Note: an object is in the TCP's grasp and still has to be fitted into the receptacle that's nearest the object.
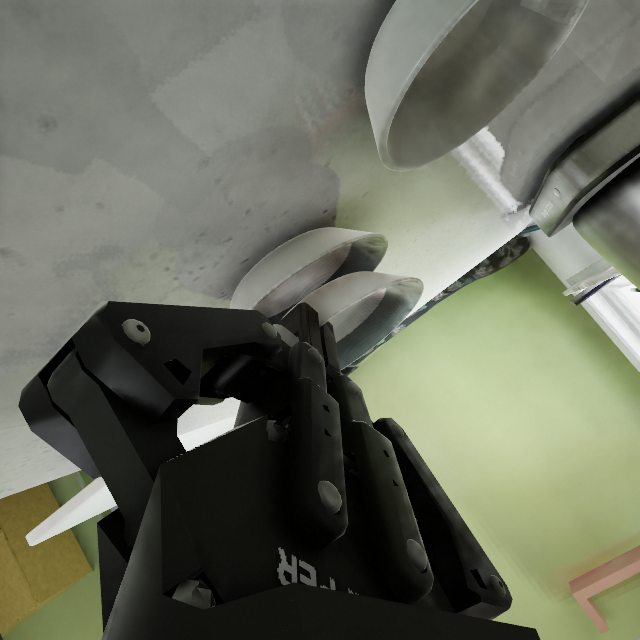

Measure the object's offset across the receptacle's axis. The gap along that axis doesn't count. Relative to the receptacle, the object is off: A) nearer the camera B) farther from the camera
B

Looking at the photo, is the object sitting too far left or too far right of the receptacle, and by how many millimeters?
Too far right, 1.2 mm

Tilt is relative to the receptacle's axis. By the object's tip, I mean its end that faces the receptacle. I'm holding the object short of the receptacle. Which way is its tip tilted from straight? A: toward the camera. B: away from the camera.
B
